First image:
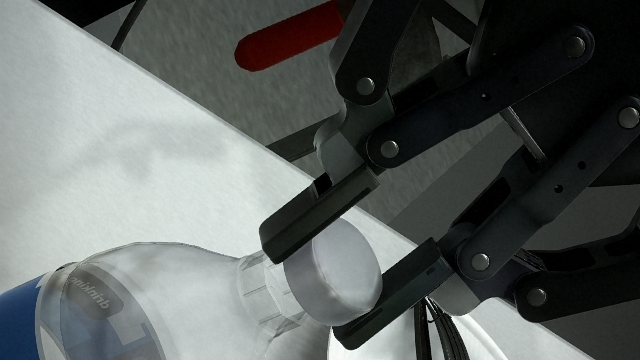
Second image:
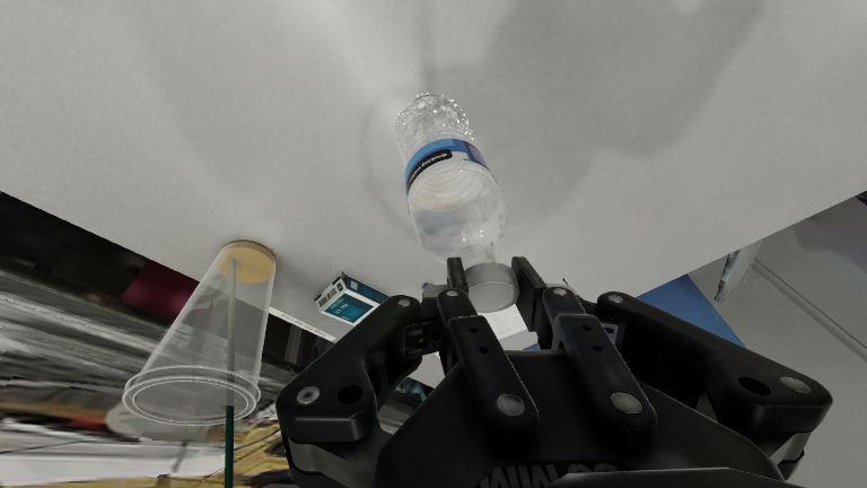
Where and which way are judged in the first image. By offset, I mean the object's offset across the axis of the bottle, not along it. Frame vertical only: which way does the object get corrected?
Toward the top
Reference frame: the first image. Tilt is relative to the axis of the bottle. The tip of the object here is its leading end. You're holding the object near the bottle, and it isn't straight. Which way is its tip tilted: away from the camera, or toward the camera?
away
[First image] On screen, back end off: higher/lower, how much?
Higher, 4°
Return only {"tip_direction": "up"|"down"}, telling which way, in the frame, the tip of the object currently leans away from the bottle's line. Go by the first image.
{"tip_direction": "down"}
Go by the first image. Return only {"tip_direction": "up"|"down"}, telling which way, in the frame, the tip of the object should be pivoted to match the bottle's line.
{"tip_direction": "up"}
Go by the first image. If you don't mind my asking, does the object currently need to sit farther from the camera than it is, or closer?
closer
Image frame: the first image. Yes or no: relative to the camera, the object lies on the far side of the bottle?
Yes
